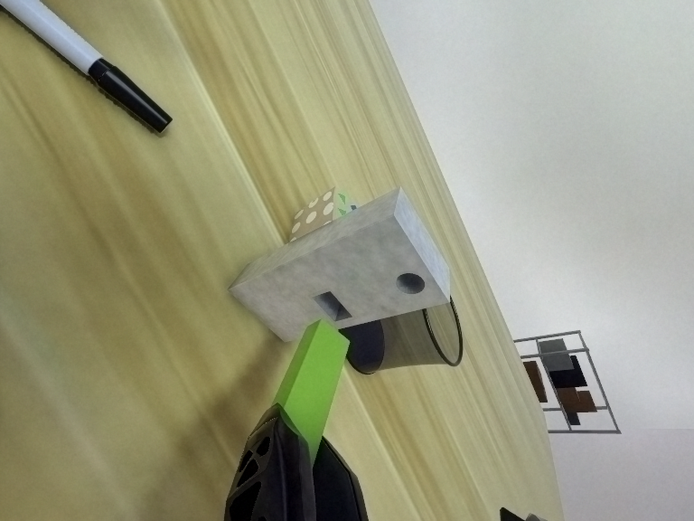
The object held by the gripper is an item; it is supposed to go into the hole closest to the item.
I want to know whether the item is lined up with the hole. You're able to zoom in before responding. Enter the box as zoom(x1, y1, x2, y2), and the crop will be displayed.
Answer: zoom(220, 290, 400, 470)
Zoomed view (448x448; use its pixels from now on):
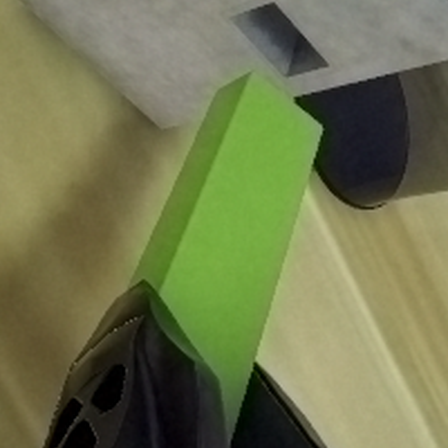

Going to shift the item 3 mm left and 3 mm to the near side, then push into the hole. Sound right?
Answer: Not yet. Twist the item 11 degrees clockwise, as seen from its rear end. Then make that move, and push it straight in.

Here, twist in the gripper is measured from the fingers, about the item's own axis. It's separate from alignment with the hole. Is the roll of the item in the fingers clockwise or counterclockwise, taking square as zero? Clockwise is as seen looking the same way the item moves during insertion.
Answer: Counterclockwise

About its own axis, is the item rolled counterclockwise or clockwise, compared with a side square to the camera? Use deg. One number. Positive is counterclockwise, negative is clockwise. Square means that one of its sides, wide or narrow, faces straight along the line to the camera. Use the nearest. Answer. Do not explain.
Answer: -29

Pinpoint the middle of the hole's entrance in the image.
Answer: (279, 41)

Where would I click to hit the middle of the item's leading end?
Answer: (270, 106)

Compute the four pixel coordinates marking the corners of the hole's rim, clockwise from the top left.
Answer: (228, 17), (274, 1), (330, 66), (284, 78)

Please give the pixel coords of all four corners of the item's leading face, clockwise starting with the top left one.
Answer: (216, 87), (253, 67), (325, 126), (286, 142)

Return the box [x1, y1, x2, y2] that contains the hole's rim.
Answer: [228, 1, 330, 78]

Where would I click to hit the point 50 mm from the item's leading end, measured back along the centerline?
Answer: (190, 323)

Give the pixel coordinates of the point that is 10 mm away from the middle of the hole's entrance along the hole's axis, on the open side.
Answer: (267, 72)

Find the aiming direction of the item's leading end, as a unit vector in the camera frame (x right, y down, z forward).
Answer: [0.25, -0.61, 0.75]

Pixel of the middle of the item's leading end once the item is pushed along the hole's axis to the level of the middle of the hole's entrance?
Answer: (289, 53)

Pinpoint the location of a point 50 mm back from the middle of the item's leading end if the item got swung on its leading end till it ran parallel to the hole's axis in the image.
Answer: (192, 325)

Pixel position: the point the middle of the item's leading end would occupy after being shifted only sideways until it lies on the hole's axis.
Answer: (259, 95)
